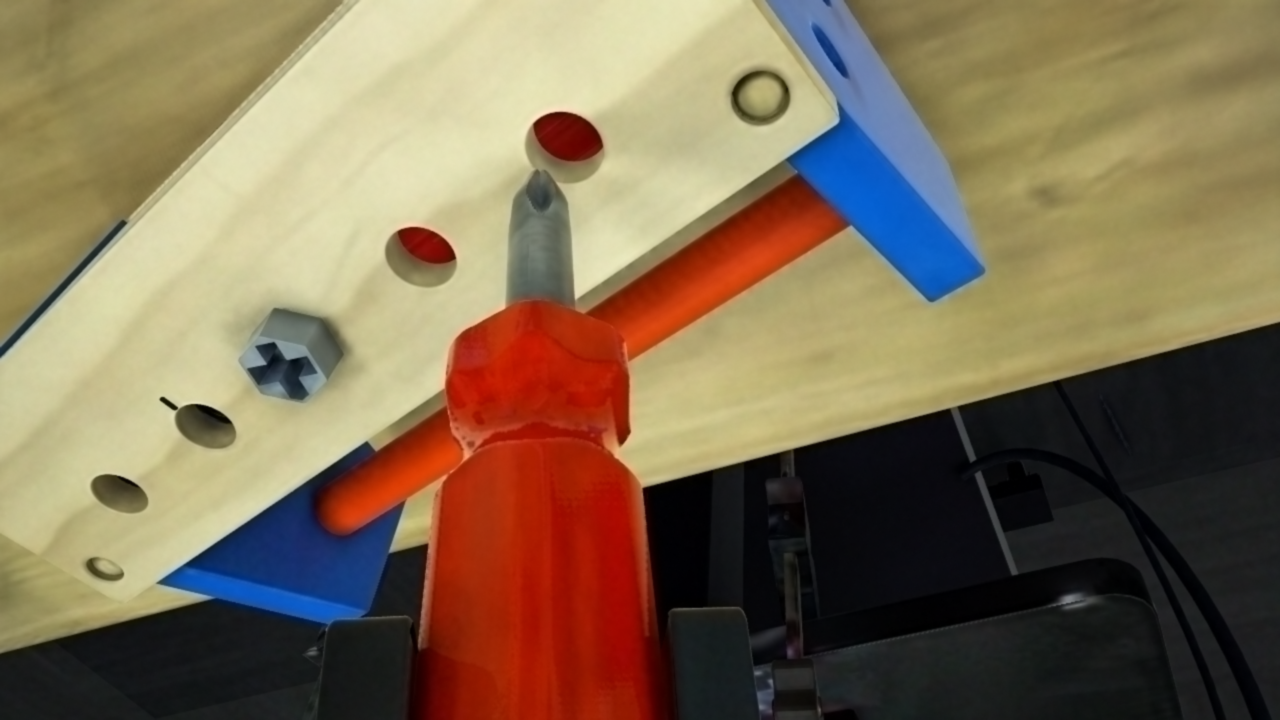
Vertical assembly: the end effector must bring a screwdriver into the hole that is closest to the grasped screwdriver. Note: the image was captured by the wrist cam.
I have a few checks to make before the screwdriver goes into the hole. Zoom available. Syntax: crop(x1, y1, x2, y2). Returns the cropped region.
crop(440, 40, 700, 300)
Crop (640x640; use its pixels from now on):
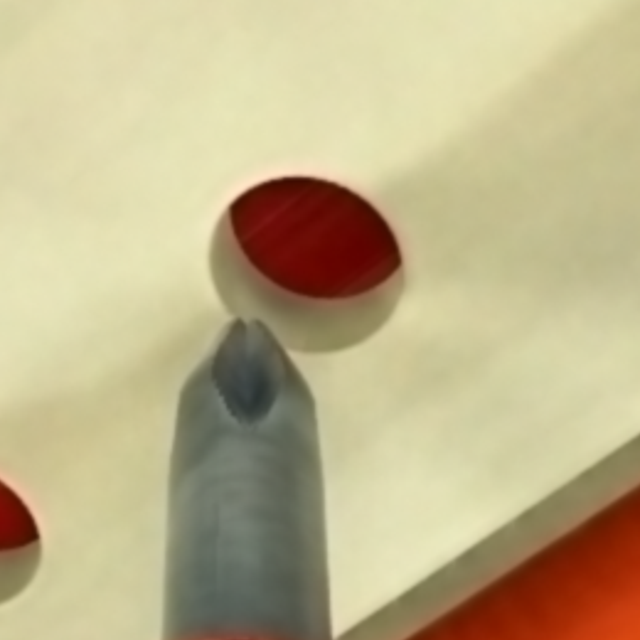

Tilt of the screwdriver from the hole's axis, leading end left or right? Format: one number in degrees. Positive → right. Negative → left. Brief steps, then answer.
Leading end at [245, 341]
30 mm back along its center line: [246, 581]
If it were straight, that would be at [168, 573]
The difference has a component of 76.3 px right
At about 16.23 px/mm, that's 76.3 / 16.23 = 4.7 mm
Its back end leans asin(4.7 / 30) = 9° that way, so its leading end points left
So: -9

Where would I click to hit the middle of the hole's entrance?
[305, 268]

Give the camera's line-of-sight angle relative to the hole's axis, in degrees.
28°

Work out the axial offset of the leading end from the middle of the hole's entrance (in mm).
13.6 mm

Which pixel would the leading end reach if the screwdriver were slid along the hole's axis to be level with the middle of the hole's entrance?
[273, 255]
